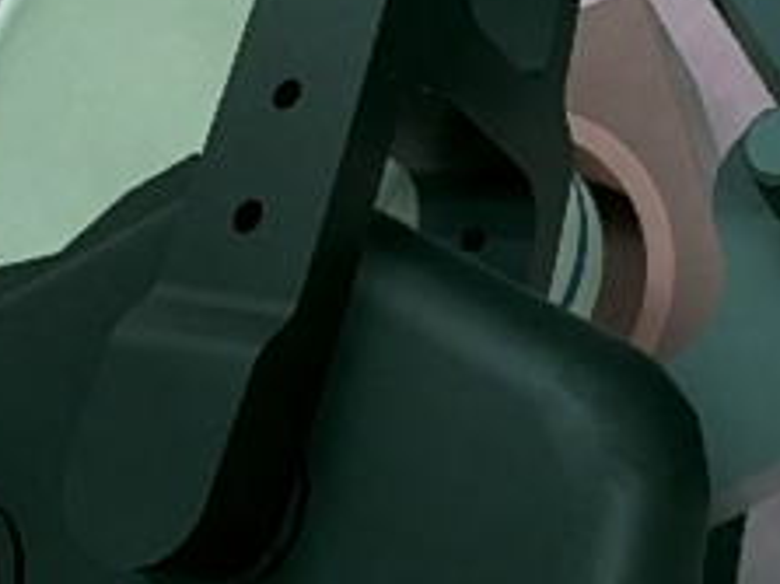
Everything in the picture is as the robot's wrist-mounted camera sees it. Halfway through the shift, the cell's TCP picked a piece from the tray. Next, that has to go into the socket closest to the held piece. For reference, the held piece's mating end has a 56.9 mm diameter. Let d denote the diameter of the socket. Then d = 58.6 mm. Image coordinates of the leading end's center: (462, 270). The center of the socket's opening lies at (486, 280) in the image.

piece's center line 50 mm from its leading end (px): (308, 172)
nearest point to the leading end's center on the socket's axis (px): (475, 273)
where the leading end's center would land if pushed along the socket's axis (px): (474, 277)

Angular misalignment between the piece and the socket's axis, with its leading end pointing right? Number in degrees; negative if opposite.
1

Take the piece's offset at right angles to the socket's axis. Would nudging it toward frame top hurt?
Yes

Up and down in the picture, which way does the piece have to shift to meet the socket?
Down

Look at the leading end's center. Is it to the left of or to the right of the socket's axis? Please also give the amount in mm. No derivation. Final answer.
left, 2.3 mm
